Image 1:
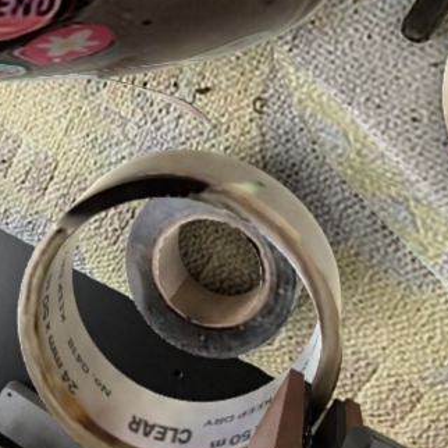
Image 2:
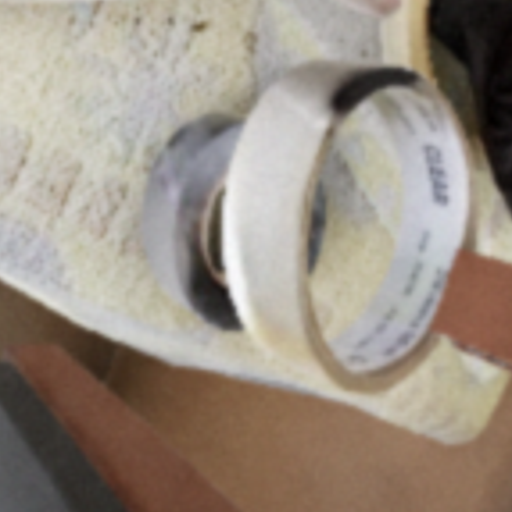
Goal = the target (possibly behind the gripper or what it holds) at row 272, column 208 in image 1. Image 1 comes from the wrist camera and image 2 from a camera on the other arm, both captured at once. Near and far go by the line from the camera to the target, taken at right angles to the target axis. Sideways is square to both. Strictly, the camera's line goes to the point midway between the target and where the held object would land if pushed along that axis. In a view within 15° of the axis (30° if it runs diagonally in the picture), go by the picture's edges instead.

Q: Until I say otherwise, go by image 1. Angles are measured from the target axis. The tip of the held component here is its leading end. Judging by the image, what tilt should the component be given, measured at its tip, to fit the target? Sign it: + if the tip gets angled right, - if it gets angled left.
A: 5.3°
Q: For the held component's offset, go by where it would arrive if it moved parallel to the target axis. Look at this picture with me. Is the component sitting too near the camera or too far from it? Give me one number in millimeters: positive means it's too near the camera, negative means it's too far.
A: +13 mm
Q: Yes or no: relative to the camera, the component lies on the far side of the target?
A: No
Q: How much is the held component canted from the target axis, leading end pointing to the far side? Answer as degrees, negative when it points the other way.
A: 5.1
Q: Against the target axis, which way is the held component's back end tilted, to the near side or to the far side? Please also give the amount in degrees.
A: 5.1° to the near side
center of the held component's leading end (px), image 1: (194, 285)
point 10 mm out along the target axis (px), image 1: (200, 286)
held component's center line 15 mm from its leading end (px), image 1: (185, 309)
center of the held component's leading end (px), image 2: (328, 213)
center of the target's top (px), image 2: (255, 228)
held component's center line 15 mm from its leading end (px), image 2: (365, 222)
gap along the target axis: 31 mm
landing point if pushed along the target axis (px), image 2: (266, 192)
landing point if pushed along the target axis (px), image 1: (219, 243)
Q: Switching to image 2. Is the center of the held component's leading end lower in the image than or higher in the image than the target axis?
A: higher
